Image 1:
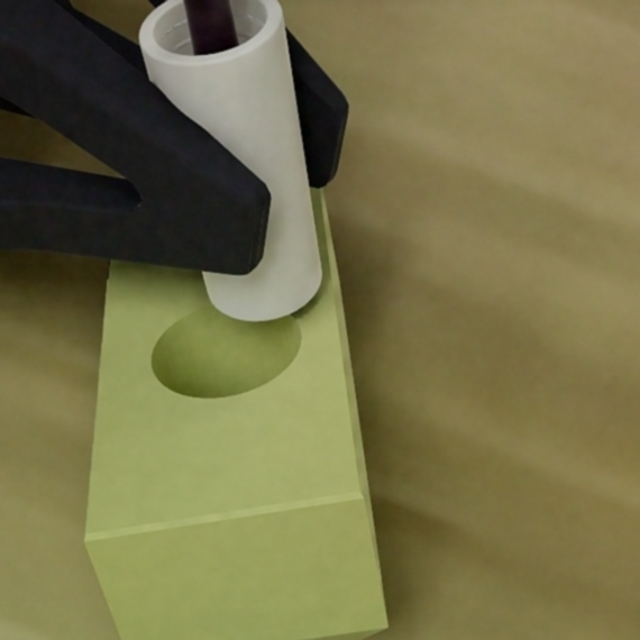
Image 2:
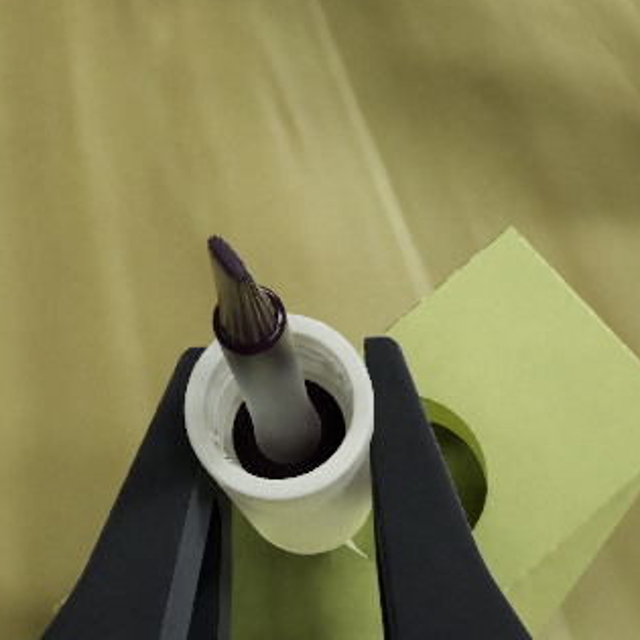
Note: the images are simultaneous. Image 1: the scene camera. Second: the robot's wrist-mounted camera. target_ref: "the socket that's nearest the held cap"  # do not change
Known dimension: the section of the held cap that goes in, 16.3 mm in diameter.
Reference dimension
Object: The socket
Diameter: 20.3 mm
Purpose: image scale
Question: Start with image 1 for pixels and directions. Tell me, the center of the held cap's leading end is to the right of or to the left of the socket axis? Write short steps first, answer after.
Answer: Leading end at (264, 282), socket at (225, 347)
Gap along the axis ≈ 2.8 mm
Pushed straight in, it lands at (268, 298)
Its miss has a component of 52.7 px to the right
Scale that way ≈ 7.4 px/mm
Offset = 52.7 / 7.4 = 7.1 mm
=> Right
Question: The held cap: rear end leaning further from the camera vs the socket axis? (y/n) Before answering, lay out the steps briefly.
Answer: If it were straight, the held cap would be seen about 55° from end-on
It's seen about 49° from end-on
Its rear end leans 55 - 49 = 6° nearer to the camera, so its leading end points further from the camera
=> No
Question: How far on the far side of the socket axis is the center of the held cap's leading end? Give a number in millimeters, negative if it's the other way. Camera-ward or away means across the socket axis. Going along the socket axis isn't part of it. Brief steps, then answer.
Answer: Leading end at (264, 282), socket at (225, 347)
Gap along the axis ≈ 2.8 mm
Pushed straight in, it lands at (268, 298)
Its miss has a component of 37.5 px further from the camera
Scale that way ≈ 4.41 px/mm
Offset = 37.5 / 4.41 = 8.5 mm
=> 8.5
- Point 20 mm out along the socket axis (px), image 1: (194, 222)
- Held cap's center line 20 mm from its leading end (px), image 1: (240, 165)
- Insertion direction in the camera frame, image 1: [0.19, 0.76, 0.62]
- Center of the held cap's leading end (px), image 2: (308, 486)
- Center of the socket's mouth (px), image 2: (402, 478)
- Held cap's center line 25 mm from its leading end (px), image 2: (292, 441)
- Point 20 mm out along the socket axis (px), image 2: (390, 458)
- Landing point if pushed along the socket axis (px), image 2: (311, 488)
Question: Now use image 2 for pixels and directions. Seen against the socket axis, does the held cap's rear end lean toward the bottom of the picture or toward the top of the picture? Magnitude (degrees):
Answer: Up, 4 deg
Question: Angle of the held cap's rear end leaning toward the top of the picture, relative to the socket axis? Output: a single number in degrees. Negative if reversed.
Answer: 4
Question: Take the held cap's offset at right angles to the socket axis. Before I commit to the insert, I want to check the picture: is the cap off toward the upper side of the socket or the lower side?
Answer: It's off toward the lower side in the picture.
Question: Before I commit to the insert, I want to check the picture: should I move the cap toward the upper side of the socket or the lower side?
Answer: Move it toward the upper side in the picture.
